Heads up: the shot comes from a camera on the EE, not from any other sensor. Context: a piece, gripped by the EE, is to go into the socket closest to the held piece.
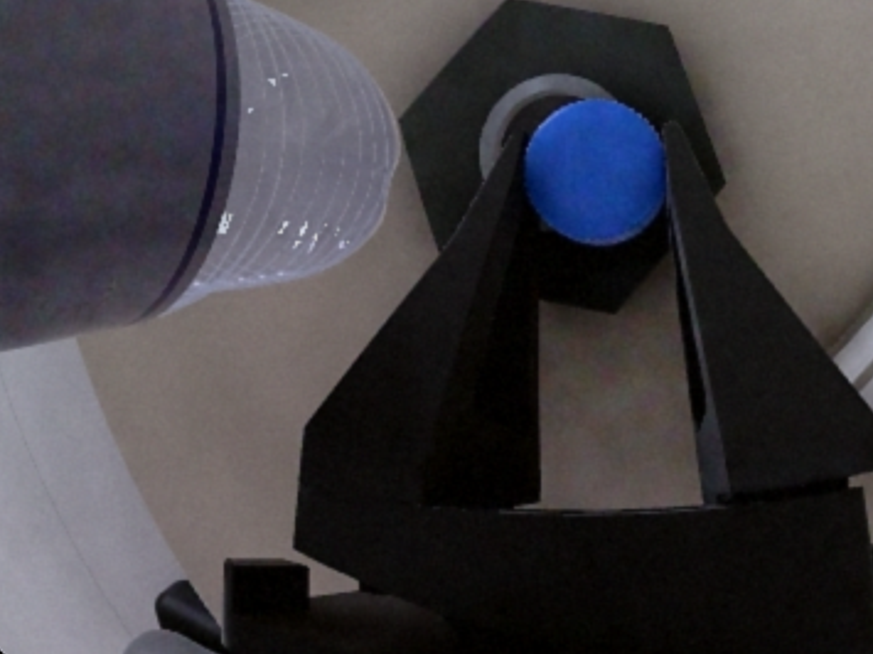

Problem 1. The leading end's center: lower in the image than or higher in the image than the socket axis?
lower
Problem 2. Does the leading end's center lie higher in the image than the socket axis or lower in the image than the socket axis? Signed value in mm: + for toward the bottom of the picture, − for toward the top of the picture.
6
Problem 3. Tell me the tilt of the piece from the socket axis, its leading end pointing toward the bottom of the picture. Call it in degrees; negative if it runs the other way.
7
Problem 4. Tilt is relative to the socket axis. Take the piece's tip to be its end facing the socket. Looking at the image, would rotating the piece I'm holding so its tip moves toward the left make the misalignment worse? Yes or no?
No
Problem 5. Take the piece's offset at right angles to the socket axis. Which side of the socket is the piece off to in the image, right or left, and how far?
Right, 11 mm
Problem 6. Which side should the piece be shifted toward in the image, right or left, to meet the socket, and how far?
Left, 11 mm
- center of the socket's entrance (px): [556, 152]
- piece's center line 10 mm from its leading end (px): [595, 169]
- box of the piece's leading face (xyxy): [532, 111, 668, 245]
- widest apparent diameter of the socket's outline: 128 px
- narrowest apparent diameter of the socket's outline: 126 px
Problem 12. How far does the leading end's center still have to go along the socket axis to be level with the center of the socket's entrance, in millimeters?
Hard to tell from nearly end-on: probably 0 to 12 mm. A look from the side would settle it.
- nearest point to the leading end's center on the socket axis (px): [551, 149]
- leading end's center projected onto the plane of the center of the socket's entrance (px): [600, 178]
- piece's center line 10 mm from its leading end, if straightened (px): [598, 175]
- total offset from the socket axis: 12 mm
